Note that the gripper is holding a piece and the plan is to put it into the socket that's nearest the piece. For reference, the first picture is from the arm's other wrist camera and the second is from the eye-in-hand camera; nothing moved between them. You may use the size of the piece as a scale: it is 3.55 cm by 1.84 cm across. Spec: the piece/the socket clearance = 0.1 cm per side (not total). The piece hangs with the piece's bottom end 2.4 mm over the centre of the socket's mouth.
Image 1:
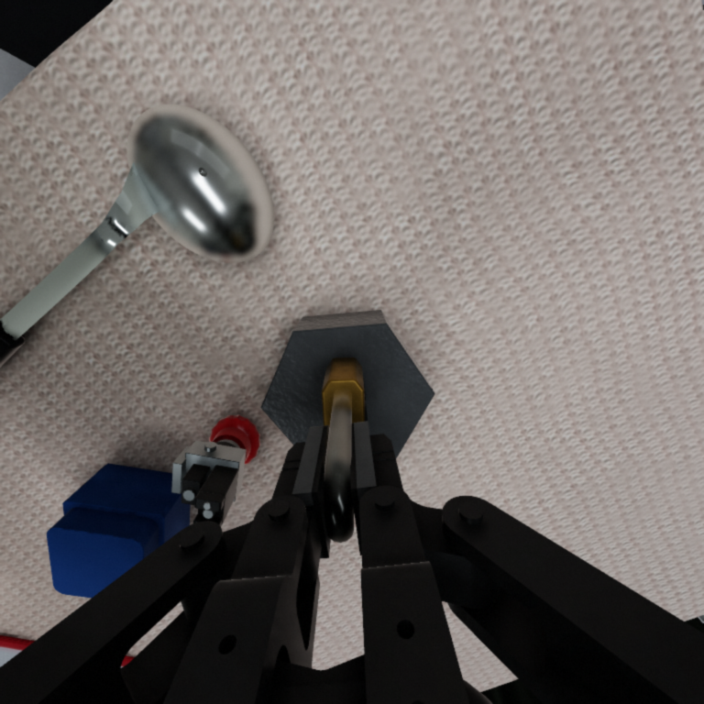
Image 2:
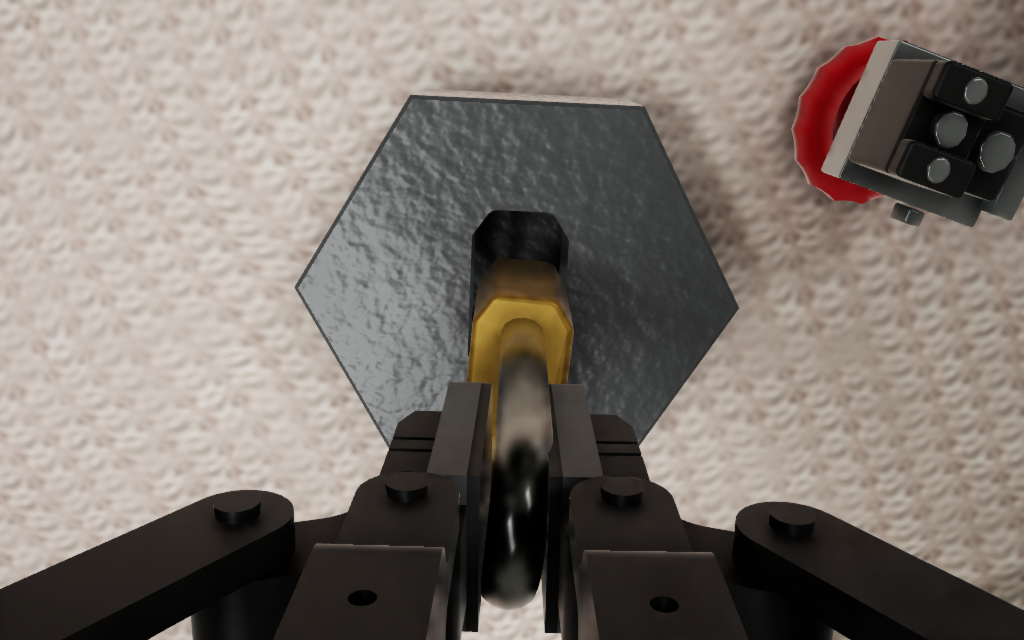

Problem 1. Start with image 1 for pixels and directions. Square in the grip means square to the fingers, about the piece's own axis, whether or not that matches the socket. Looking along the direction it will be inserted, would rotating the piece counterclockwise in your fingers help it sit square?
Yes
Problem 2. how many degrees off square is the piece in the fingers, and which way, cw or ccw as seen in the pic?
5° cw
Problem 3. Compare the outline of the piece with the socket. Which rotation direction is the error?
Clockwise
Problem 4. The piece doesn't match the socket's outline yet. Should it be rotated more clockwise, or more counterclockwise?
It should be rotated more counterclockwise.
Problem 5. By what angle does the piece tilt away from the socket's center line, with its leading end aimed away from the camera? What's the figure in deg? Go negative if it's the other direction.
1
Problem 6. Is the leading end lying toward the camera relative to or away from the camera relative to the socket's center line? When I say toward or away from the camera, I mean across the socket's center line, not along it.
toward
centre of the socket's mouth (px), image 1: (347, 401)
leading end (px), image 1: (345, 388)
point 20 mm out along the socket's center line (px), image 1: (346, 419)
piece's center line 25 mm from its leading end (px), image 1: (344, 410)
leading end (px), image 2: (516, 339)
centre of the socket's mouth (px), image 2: (517, 298)
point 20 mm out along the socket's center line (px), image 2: (518, 323)
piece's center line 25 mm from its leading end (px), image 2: (516, 379)
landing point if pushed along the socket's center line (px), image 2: (516, 336)
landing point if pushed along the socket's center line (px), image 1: (345, 387)
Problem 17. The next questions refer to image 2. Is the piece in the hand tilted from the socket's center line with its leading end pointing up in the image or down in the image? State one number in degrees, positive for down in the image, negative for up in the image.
-1
